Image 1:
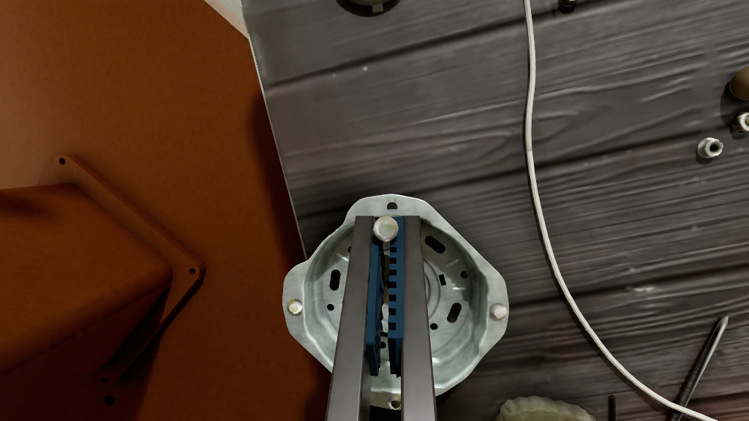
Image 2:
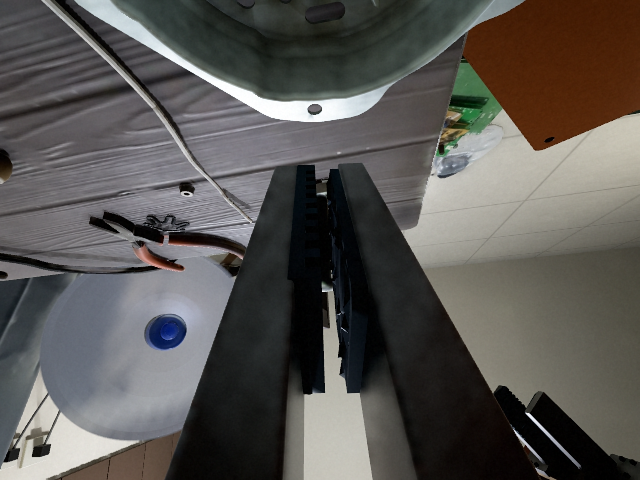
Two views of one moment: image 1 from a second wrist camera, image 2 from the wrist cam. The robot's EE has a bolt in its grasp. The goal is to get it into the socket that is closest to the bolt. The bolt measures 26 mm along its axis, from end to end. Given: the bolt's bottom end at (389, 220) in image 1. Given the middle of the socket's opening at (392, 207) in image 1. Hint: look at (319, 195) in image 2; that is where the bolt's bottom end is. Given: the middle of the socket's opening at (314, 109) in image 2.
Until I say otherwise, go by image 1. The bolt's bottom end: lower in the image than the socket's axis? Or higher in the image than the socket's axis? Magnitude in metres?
Lower, 0.0001 m

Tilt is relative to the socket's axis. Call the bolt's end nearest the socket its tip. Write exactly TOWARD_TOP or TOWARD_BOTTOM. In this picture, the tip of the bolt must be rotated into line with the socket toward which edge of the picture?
TOWARD_TOP

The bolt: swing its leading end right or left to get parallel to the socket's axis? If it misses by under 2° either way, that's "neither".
neither

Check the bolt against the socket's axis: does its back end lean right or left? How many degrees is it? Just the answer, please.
Right, 1°
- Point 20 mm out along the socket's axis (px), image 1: (389, 215)
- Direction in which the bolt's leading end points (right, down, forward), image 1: [0.08, -0.07, 0.99]
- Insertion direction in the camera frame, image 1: [0.09, -0.16, 0.98]
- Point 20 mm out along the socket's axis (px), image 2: (318, 164)
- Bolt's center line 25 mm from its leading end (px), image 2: (323, 286)
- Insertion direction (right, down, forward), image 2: [-0.06, -0.94, 0.34]
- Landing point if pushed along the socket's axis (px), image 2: (313, 109)
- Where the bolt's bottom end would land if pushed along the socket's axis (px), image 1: (392, 207)

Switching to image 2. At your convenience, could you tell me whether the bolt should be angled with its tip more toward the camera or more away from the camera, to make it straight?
Away

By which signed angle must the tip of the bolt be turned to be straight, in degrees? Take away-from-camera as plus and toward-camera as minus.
+5°
